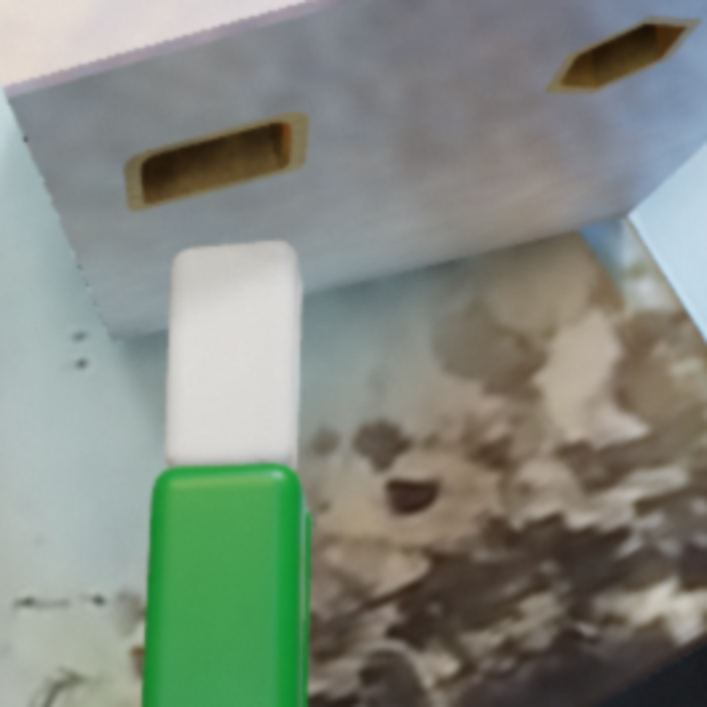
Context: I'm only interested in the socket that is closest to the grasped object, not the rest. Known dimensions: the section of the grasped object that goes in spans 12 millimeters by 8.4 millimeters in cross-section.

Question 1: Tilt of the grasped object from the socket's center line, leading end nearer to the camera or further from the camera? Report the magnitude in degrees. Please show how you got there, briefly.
If it were straight, the grasped object would be seen about 73° from end-on
It's seen about 64° from end-on
Its back end leans 73 - 64 = 9° nearer to the camera, so its leading end points further from the camera
Answer: 9 degrees further

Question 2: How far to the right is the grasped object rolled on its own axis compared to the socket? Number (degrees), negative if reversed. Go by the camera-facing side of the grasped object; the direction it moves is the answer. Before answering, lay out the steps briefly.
Across its leading end, its midline runs from (177,265) to (300,253)
Matched to the socket, that would run from (176,261) to (300,258)
So it's rolled about 8° to the left
Answer: -8

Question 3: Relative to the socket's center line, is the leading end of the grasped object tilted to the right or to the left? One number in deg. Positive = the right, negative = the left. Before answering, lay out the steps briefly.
Leading end at (237,259)
30 mm back along its center line: (225,641)
If it were straight, that would be at (310,635)
The difference has a component of 82.1 px to the left
At about 13.03 px/mm, that's 82.1 / 13.03 = 6.3 mm
Its back end leans asin(6.3 / 30) = 12° that way, so its leading end points to the right
Answer: 12

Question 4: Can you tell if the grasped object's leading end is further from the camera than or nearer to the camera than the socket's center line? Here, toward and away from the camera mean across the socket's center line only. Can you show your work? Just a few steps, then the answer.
Leading end at (237,259), socket at (215,163)
Gap along the axis ≈ 9.7 mm
Pushed straight in, it lands at (213,135)
Its miss has a component of 28.2 px nearer to the camera
Scale that way ≈ 5.32 px/mm
Offset = 28.2 / 5.32 = 5.3 mm
Answer: nearer

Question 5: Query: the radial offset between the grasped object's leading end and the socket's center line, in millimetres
5.3
